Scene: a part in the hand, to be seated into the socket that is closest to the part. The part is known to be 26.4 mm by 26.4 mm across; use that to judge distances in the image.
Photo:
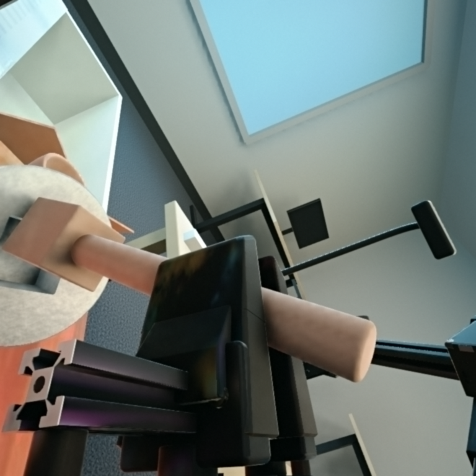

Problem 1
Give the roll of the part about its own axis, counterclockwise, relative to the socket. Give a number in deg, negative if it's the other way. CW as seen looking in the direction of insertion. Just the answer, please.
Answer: -13
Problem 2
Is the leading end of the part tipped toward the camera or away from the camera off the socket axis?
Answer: Toward
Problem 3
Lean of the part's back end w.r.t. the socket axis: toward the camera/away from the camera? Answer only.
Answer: Away
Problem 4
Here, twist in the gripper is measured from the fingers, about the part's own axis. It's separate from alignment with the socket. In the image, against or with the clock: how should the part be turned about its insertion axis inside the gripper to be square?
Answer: against the clock
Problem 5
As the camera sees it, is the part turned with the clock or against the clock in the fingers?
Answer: with
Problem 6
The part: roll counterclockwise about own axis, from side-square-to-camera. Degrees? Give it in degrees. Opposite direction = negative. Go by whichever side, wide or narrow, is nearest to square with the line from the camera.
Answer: -11
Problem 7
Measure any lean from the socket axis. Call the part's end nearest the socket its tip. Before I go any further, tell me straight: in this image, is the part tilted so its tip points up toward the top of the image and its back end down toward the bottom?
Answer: Yes
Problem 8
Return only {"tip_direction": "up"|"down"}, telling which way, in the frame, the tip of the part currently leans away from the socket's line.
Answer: {"tip_direction": "up"}
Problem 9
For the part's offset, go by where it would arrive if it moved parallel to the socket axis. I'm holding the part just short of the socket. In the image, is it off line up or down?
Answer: up
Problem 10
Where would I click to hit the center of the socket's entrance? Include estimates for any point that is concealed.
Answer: (33, 257)
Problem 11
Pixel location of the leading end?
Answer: (46, 236)
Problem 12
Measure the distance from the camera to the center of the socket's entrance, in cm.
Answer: 17.7 cm
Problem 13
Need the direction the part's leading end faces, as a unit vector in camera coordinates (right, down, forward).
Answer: [-0.81, -0.17, 0.56]
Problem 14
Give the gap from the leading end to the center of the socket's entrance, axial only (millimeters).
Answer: 3.5 mm
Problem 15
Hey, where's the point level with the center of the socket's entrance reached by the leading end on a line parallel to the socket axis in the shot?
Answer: (42, 236)
